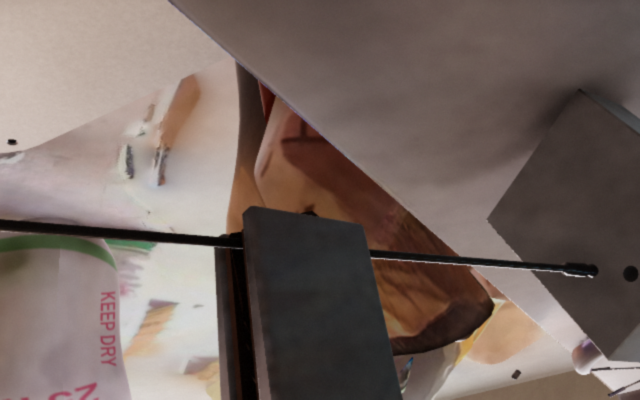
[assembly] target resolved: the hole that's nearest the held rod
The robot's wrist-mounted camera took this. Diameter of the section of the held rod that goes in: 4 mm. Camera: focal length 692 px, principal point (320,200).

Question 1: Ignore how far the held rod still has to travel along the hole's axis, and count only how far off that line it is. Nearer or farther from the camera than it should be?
farther
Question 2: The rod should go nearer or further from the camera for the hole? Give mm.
Nearer, 7.1 mm.
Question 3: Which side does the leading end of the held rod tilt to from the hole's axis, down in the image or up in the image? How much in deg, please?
3 deg up
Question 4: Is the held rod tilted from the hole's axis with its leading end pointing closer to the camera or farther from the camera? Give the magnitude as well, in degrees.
1 deg farther
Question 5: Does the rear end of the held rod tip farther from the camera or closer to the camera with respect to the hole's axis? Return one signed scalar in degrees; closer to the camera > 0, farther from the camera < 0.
1
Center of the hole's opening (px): (630,273)
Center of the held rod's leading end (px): (594,270)
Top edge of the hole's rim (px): (632,265)
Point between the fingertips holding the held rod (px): (289,235)
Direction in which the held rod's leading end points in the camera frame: [0.82, 0.10, 0.56]
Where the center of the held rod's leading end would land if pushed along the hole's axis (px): (607,273)
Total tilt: 3 deg
